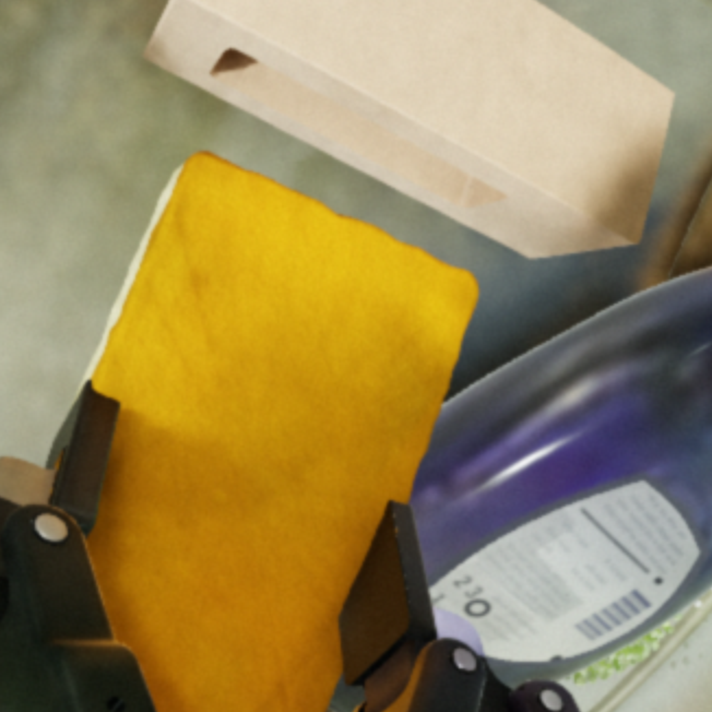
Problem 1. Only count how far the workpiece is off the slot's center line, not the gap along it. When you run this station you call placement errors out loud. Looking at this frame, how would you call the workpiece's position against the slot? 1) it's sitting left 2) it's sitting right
2
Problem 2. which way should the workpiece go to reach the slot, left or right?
left
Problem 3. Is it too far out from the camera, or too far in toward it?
Too far in toward the camera, 3.0 mm.
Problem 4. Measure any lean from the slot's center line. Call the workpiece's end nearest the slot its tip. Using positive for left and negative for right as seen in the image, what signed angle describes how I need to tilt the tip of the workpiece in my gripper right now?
-2°
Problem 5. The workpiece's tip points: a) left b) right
a
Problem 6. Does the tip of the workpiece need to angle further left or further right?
Further right
